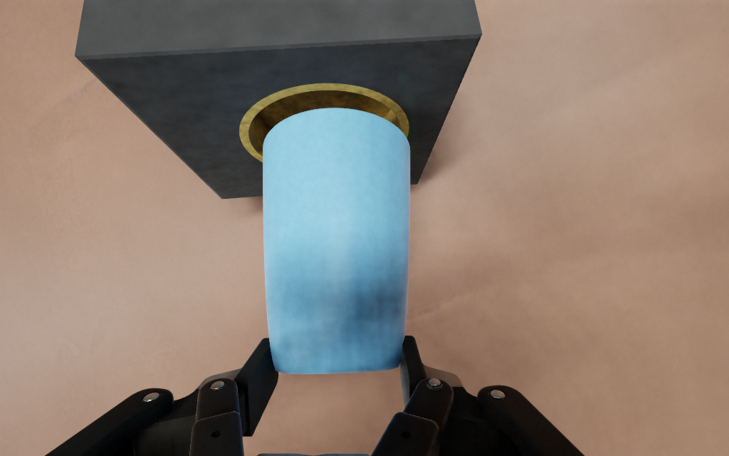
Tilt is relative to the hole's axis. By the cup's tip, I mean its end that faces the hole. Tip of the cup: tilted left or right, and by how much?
Right by 4°
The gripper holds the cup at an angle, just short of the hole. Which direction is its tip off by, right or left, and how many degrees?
Right, 4 degrees
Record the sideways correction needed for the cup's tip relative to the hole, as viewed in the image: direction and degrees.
Left, 4°
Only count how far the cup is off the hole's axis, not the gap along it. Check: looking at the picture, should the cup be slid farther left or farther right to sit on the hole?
Farther left
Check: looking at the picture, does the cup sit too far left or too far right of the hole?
Too far right
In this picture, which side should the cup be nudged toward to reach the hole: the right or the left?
It should be nudged toward the left.
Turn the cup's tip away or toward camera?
toward
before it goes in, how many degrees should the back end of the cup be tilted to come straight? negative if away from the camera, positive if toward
-5°
